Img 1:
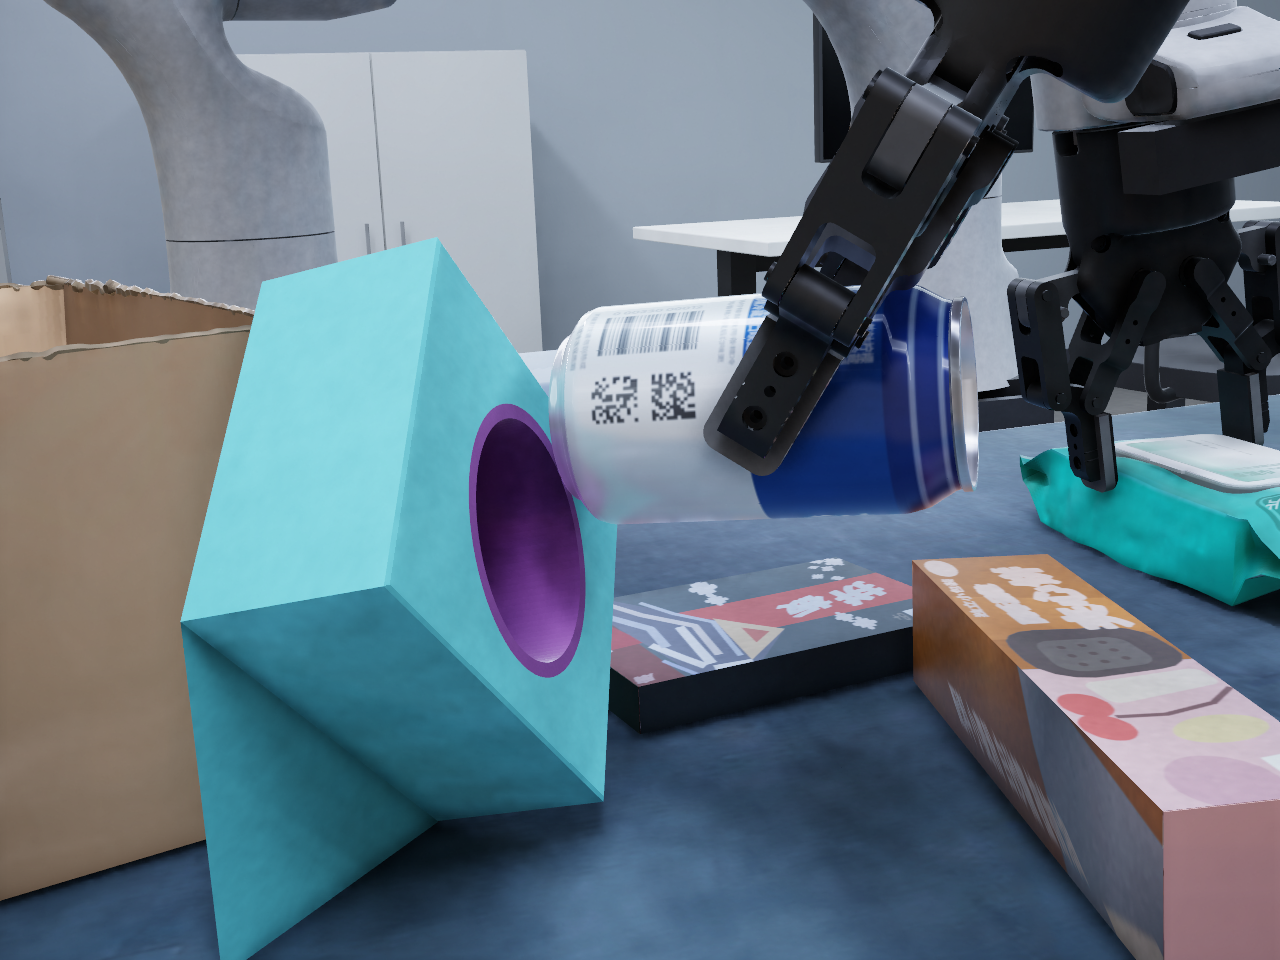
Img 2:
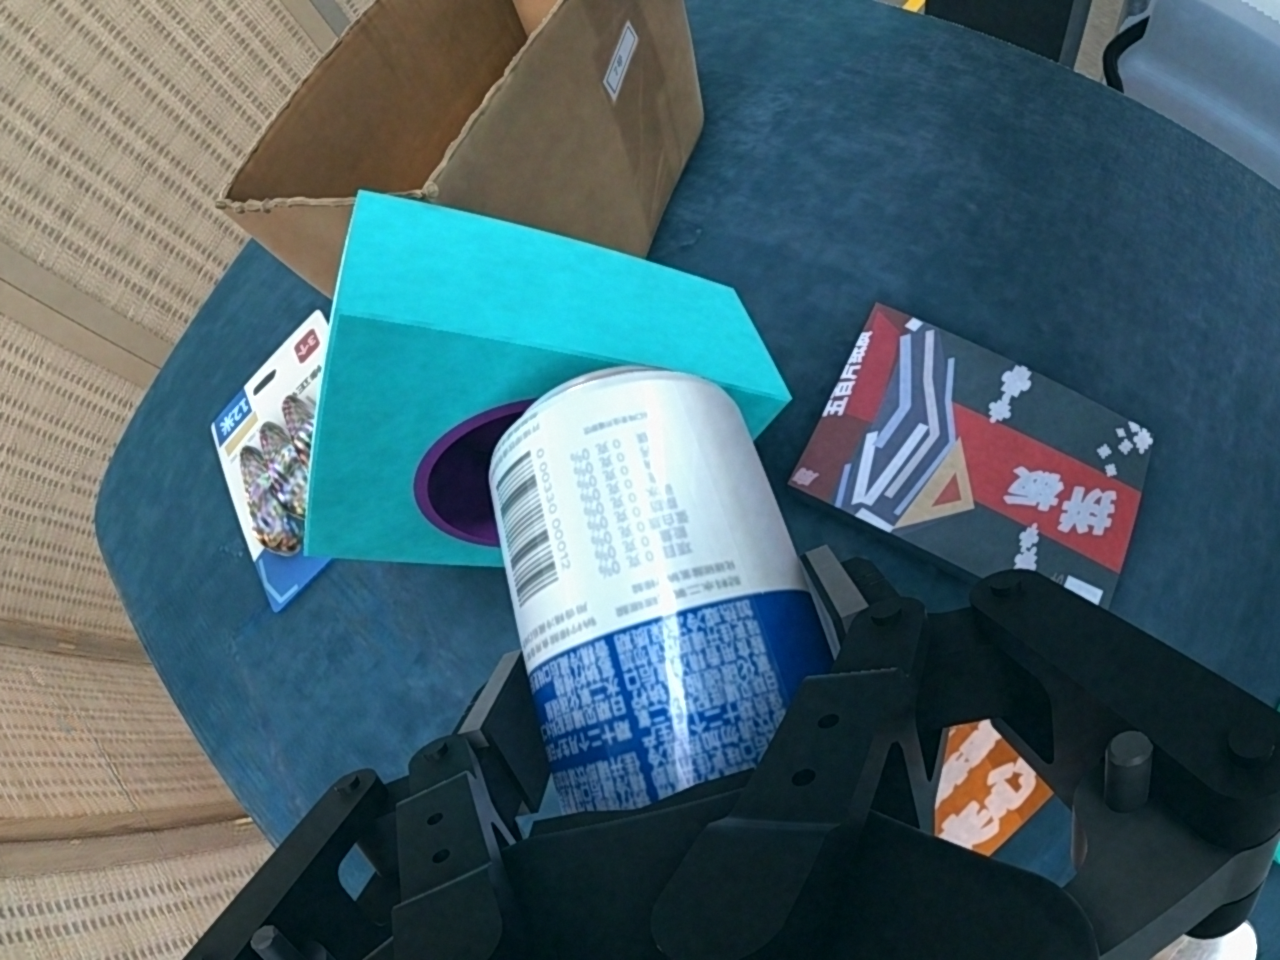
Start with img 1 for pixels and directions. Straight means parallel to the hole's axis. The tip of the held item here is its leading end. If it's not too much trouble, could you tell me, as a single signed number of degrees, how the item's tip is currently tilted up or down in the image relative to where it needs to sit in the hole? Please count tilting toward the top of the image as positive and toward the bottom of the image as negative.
+8°

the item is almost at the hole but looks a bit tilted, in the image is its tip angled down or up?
its tip is angled up.

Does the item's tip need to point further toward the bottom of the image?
Yes

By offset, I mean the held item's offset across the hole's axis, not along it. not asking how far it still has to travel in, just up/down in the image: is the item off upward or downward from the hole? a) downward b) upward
b

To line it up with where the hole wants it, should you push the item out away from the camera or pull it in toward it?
Pull in
